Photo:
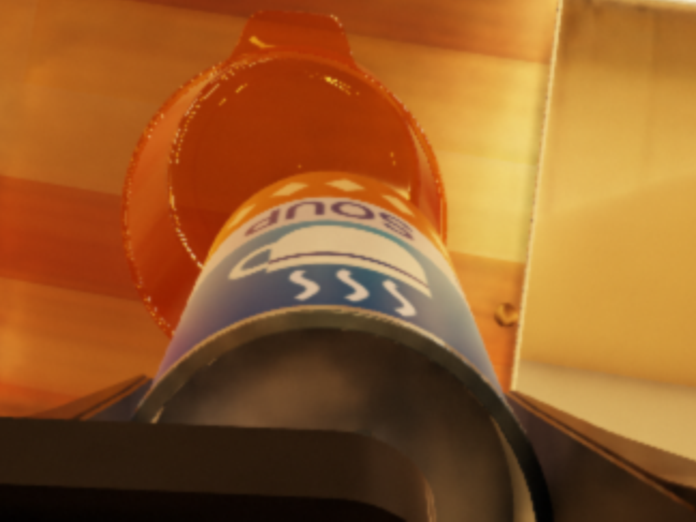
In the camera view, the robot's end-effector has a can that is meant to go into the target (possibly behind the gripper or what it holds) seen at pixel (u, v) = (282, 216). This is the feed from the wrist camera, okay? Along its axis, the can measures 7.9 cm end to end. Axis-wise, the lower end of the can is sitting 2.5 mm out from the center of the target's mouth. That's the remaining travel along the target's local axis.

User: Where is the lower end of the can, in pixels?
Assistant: (328, 303)
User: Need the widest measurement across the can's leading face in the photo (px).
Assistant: 270
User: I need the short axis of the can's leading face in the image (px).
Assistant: 258
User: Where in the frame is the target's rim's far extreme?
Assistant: (257, 378)
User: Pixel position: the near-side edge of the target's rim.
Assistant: (306, 59)
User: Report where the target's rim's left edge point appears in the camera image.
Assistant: (129, 189)
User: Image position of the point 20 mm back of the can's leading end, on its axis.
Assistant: (327, 344)
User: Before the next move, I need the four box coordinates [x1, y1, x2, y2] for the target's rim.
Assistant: [128, 59, 438, 380]
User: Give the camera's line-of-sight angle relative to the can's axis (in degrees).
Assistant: 24
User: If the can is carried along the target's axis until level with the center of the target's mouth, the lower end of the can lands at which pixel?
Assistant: (328, 299)
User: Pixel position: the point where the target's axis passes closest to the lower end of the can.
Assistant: (281, 219)
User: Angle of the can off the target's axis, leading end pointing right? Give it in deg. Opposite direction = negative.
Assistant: -1
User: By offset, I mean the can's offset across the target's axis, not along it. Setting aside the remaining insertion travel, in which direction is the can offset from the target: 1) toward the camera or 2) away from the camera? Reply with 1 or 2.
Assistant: 2
